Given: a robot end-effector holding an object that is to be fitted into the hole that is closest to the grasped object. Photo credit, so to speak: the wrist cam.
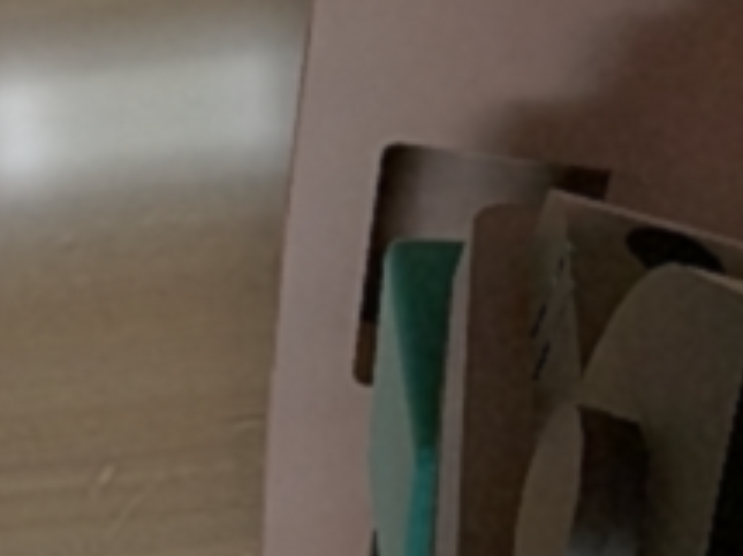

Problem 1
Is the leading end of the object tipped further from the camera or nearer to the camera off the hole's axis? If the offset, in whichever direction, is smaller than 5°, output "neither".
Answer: Nearer

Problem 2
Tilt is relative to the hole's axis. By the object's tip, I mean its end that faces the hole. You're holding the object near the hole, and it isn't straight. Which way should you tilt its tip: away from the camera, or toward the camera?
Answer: away

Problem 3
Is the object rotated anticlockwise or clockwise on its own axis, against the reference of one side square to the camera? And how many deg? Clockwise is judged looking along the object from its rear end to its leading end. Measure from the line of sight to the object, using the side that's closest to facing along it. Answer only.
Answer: 21° clockwise

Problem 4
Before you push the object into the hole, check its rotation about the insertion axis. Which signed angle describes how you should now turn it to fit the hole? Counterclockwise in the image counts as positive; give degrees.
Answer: -3°

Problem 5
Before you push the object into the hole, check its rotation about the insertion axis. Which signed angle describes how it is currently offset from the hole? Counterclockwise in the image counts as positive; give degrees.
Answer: +3°
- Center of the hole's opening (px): (498, 282)
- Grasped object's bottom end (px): (521, 357)
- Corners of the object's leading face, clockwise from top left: (385, 230), (693, 241), (629, 455), (365, 460)
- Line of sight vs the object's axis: 42°
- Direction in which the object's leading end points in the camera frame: [-0.24, -0.55, 0.80]
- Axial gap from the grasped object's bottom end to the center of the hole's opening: 16 mm
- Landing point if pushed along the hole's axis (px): (498, 284)
